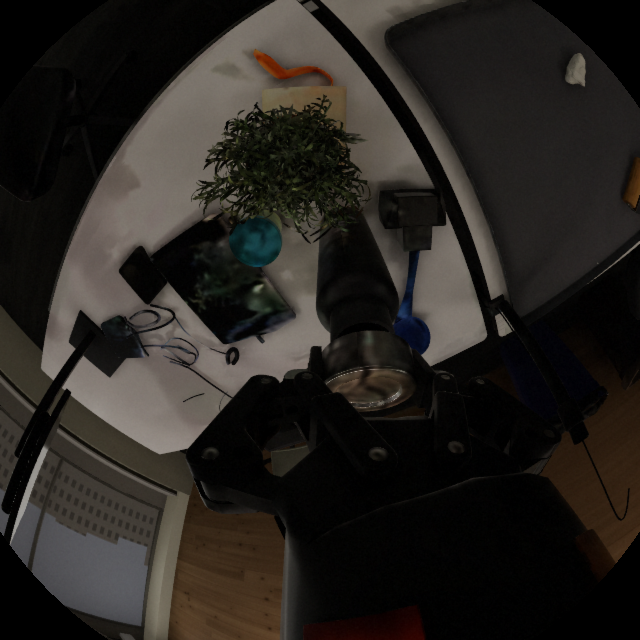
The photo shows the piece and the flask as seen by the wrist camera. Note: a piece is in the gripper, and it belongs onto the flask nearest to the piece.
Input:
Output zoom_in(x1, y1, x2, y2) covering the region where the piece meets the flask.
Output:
zoom_in(280, 240, 450, 410)
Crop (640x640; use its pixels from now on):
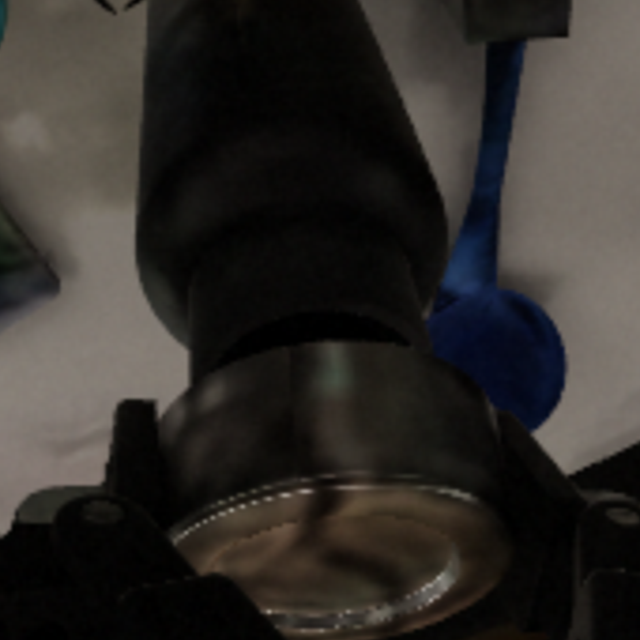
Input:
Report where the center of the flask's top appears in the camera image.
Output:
[315, 397]
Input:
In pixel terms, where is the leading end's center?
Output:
[324, 448]
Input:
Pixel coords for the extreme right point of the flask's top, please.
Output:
[440, 376]
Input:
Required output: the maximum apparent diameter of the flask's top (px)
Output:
251 px
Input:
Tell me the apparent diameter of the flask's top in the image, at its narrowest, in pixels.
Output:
178 px
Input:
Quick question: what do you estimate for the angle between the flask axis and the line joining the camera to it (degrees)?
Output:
45 degrees
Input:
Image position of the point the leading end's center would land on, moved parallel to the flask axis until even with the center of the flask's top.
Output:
[307, 341]
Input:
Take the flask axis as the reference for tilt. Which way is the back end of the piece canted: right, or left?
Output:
It's canted left.
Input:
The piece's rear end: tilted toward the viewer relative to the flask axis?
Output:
No
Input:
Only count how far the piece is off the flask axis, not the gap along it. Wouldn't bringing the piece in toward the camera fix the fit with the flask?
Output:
No
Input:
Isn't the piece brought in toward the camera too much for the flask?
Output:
Yes
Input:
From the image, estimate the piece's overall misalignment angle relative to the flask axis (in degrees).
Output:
9 degrees
